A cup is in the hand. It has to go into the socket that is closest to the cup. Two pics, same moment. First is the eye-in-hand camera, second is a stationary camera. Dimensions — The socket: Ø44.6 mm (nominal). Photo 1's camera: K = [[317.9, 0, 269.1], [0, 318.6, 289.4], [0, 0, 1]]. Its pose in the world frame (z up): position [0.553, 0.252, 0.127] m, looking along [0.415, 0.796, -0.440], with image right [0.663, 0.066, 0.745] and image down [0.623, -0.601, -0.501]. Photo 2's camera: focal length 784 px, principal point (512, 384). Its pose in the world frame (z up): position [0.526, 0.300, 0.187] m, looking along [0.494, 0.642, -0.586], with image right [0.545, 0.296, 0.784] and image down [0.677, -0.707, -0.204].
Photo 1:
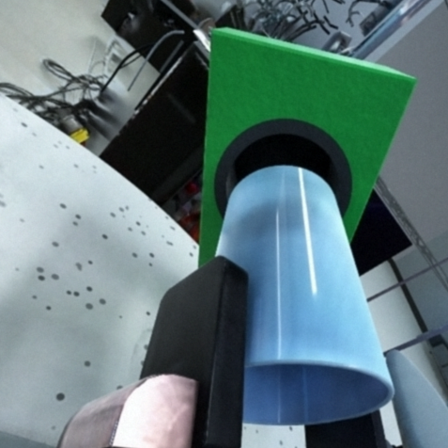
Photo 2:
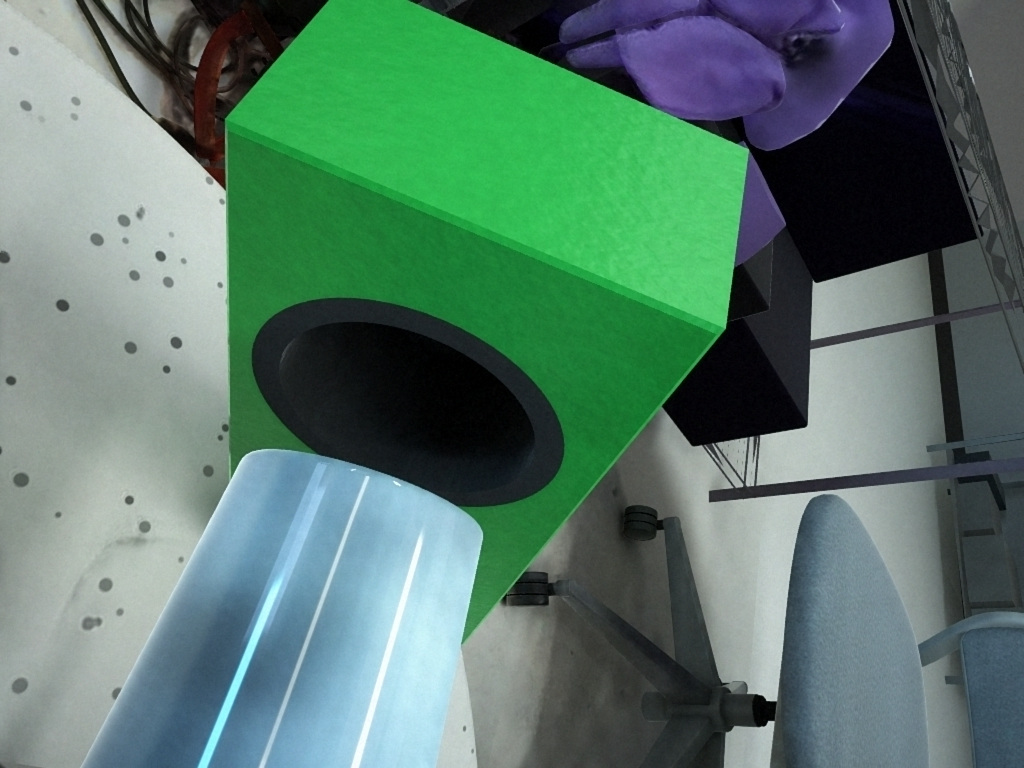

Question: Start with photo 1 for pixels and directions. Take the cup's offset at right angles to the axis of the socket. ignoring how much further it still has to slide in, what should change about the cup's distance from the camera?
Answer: make it farther
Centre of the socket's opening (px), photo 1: (282, 194)
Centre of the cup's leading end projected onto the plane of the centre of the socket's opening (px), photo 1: (281, 192)
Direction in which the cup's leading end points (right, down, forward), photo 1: [0.00, -0.82, 0.58]
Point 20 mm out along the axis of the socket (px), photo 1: (283, 218)
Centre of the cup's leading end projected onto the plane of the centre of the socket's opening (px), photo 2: (402, 413)
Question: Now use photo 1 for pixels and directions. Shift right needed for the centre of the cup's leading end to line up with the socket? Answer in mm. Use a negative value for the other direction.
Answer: 0.5
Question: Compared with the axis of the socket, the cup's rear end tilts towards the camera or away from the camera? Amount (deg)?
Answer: Away, 15°
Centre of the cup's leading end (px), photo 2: (365, 496)
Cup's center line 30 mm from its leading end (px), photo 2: (294, 699)
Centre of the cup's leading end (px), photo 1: (281, 211)
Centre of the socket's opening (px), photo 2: (405, 417)
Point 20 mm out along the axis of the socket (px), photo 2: (360, 519)
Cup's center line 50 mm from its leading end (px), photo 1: (285, 340)
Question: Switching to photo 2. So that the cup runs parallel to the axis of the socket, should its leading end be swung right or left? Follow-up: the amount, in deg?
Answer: Right, 4°
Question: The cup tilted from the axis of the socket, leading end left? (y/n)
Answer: Yes
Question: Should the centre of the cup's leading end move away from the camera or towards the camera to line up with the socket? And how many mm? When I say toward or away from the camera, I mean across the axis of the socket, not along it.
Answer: Away, 0.6 mm
